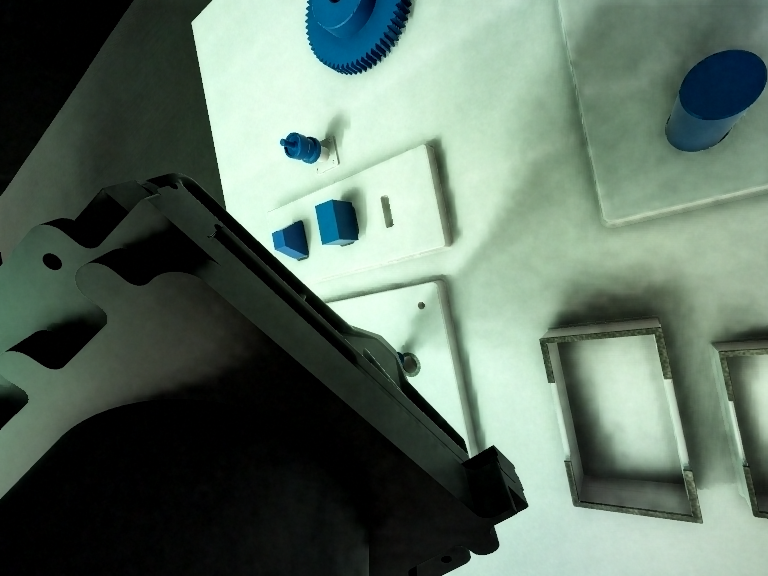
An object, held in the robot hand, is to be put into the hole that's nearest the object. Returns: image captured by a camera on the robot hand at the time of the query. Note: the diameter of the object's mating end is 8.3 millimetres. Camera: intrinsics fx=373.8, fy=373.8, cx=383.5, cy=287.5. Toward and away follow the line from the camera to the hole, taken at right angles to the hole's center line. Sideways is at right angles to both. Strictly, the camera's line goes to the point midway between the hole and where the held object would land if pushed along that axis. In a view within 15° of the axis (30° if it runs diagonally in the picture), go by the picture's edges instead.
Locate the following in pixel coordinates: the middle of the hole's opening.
(409, 364)
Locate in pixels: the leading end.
(396, 359)
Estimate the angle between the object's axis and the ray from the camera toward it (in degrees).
24.5°
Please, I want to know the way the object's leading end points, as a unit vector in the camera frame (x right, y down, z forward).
[0.44, 0.17, 0.88]
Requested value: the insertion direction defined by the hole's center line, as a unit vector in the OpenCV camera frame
[0.54, -0.09, 0.84]
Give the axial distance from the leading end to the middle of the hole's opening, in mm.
4.4 mm
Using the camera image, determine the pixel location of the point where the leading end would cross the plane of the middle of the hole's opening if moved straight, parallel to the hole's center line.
(401, 357)
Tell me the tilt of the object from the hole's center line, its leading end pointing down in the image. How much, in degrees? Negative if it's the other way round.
9.8
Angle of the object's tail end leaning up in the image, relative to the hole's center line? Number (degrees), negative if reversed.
9.8
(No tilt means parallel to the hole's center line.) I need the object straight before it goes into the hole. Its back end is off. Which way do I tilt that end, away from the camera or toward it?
Away from the camera.
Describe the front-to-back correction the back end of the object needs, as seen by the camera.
Leaning away from the camera
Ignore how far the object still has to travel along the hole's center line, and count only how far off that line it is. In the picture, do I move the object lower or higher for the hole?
Move it lower in the picture.
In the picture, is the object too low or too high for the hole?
It's too high in the picture.
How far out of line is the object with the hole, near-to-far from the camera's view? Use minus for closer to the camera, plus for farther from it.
+2.5 mm
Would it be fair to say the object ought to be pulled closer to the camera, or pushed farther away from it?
pulled
